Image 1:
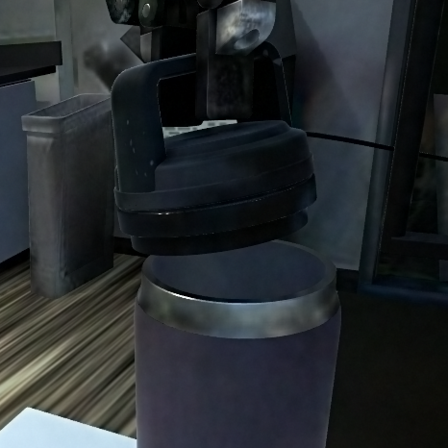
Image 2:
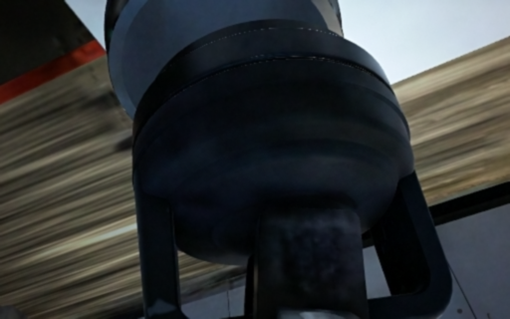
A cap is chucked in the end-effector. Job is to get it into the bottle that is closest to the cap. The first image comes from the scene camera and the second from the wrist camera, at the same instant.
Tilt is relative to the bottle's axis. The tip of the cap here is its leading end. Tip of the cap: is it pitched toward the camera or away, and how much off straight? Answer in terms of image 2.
Toward, 10°

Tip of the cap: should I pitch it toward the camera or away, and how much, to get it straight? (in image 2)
Away, 10°

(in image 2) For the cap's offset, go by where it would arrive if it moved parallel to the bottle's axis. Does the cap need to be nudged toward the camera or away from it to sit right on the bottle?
Toward it

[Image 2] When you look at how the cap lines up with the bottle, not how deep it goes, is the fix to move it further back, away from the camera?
No

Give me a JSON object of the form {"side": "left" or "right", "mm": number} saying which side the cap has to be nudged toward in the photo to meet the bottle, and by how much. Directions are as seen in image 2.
{"side": "left", "mm": 7.4}

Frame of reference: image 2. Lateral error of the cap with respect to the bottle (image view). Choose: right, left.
Right

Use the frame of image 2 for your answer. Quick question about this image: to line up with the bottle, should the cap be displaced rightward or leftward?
It should be displaced leftward.
